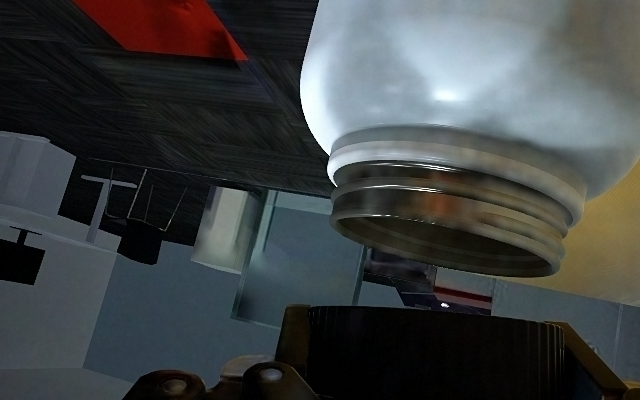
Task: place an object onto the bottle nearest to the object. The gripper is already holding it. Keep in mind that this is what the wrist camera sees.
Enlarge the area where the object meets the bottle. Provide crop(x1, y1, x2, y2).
crop(260, 20, 640, 400)
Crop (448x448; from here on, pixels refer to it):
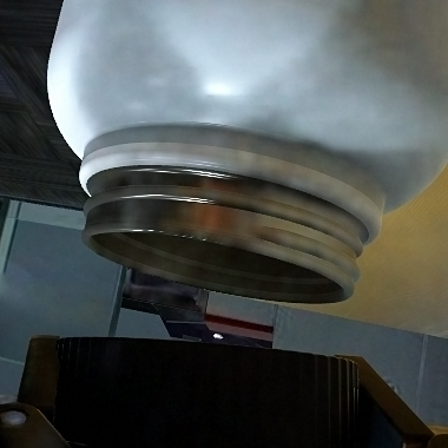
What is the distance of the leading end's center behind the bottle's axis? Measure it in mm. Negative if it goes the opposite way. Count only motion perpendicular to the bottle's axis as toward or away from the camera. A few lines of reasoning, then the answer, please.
Leading end at (200, 351), bottle at (209, 270)
Gap along the axis ≈ 16.4 mm
Pushed straight on, it lands at (213, 283)
Its miss has a component of 11.2 px away from the viewer
Scale that way ≈ 0.72 px/mm
Offset = 11.2 / 0.72 = 15.6 mm
=> 15.6
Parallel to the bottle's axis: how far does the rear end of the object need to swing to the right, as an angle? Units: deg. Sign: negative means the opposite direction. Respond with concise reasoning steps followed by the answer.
Leading end at (200, 351)
20 mm back along its center line: (196, 441)
If it were straight, that would be at (183, 438)
The difference has a component of 13.9 px to the right
At about 4.54 px/mm, that's 13.9 / 4.54 = 3.1 mm
Its rear end leans asin(3.1 / 20) = 9° that way, so its leading end points to the left
=> -9
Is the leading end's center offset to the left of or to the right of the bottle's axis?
right
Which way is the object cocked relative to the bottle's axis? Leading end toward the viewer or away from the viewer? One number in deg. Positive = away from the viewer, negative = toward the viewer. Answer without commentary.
0
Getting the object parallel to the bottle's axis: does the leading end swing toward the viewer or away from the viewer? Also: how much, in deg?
0°
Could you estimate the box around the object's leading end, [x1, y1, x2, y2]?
[56, 335, 358, 364]
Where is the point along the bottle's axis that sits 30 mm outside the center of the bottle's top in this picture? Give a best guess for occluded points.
(182, 410)
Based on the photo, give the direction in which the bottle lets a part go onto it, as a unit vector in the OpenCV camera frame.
[0.23, -0.95, 0.21]
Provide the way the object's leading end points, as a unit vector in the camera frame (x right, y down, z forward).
[0.09, -0.97, 0.24]
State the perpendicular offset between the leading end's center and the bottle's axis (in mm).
15.7 mm
